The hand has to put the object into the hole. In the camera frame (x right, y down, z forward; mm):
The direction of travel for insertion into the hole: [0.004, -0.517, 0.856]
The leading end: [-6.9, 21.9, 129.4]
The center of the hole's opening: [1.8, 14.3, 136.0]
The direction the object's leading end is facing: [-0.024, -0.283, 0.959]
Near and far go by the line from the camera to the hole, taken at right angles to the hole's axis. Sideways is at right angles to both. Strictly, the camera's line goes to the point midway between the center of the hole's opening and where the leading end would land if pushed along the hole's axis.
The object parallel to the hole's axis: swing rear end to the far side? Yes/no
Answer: yes

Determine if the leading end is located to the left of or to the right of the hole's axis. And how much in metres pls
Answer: left, 0.0086 m

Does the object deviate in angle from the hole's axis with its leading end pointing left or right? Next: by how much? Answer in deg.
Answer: left, 1°

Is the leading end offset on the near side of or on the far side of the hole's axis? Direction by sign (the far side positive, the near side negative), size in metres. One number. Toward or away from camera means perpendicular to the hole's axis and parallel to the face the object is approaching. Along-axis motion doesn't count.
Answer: 0.0033
